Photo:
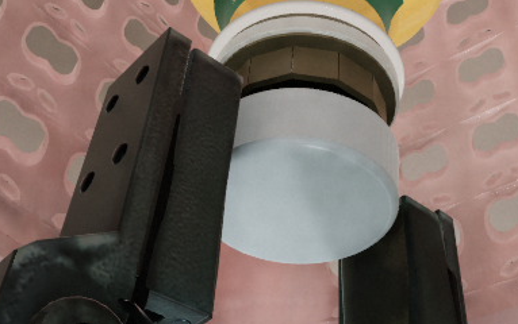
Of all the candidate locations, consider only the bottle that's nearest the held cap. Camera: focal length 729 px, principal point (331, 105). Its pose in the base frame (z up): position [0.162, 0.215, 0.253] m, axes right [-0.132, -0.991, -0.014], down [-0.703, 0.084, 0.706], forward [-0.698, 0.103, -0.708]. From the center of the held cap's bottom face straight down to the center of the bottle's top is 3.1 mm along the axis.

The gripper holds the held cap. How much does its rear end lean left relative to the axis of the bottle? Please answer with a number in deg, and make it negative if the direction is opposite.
0
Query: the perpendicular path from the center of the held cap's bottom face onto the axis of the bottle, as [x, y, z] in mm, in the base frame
[3.0, -0.8, 0.0]
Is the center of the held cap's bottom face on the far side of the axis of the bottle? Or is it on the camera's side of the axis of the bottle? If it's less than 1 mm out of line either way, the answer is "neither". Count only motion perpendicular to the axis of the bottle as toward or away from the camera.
Far side
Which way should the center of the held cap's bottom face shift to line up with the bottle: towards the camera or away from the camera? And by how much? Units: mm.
Towards, 3.1 mm
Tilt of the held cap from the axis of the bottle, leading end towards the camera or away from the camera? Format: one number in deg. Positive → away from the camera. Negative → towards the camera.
0
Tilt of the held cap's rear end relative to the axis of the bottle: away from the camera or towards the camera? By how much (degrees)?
0°
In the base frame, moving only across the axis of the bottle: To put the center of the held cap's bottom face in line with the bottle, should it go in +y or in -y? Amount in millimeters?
-y, 0.8 mm
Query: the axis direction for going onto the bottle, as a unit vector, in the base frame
[0.00, 0.00, -1.00]
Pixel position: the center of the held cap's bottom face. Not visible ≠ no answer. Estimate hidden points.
(299, 157)
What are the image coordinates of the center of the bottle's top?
(302, 135)
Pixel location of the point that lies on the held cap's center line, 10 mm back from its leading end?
(297, 198)
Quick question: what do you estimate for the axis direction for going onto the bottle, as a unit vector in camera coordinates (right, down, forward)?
[0.01, -0.71, 0.71]
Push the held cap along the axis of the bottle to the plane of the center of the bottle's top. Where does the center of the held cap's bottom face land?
(300, 146)
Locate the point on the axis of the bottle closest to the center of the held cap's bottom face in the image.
(301, 147)
